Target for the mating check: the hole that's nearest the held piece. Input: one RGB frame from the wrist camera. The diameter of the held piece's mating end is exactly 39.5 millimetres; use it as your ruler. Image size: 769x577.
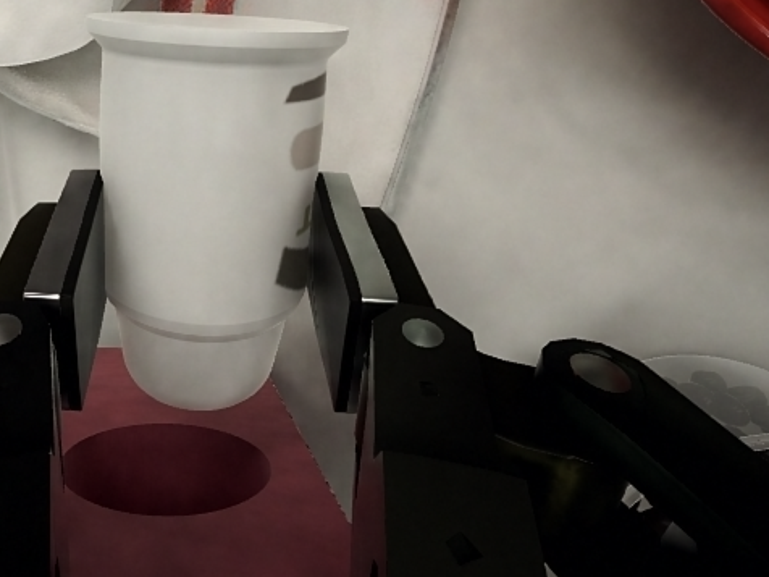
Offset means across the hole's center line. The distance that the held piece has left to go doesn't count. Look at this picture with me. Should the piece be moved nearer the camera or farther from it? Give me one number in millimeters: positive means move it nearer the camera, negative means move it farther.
-3.7 mm
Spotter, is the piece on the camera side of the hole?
Yes
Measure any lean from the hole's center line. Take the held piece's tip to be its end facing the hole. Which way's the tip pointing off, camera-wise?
Away from the camera.
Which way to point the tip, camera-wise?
Toward the camera.
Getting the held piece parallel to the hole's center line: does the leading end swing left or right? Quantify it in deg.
1° right
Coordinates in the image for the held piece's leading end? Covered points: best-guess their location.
(197, 378)
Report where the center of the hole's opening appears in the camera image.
(165, 462)
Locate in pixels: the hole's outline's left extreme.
(60, 459)
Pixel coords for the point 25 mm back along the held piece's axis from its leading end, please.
(203, 261)
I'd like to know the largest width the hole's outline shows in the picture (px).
212
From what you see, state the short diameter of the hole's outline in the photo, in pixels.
92
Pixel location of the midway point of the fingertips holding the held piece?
(208, 206)
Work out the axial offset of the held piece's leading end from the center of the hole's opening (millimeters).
17.7
